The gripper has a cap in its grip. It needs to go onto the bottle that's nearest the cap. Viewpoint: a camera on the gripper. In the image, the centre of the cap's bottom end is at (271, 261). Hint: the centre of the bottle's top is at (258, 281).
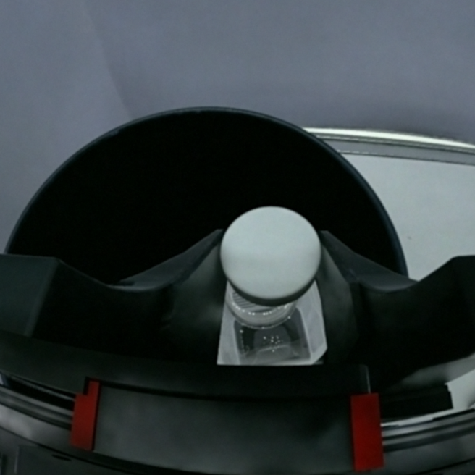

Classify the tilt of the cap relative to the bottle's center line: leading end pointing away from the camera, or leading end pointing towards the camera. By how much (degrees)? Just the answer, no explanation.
0°
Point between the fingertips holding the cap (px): (271, 226)
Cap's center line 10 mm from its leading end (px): (270, 251)
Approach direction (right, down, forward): [-0.01, 0.53, 0.85]
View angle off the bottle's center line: 19°
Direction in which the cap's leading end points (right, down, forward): [-0.01, 0.53, 0.85]
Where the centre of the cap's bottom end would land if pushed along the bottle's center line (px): (272, 281)
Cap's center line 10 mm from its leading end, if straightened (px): (270, 251)
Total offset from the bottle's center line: 7 mm
